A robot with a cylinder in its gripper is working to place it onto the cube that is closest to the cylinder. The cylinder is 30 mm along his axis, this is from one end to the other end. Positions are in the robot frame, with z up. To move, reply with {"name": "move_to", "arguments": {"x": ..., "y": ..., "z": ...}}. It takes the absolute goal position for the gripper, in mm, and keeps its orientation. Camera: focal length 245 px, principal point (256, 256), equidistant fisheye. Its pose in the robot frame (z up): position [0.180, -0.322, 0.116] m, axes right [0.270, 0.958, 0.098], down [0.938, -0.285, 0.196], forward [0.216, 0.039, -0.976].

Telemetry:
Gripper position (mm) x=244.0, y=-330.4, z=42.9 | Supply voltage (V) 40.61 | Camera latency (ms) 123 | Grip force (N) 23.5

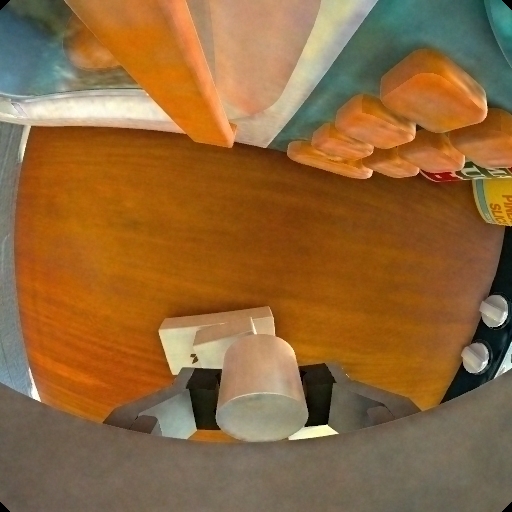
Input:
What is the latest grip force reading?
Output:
23.5 N
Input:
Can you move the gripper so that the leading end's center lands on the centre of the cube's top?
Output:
{"name": "move_to", "arguments": {"x": 251.5, "y": -344.3, "z": 28.5}}
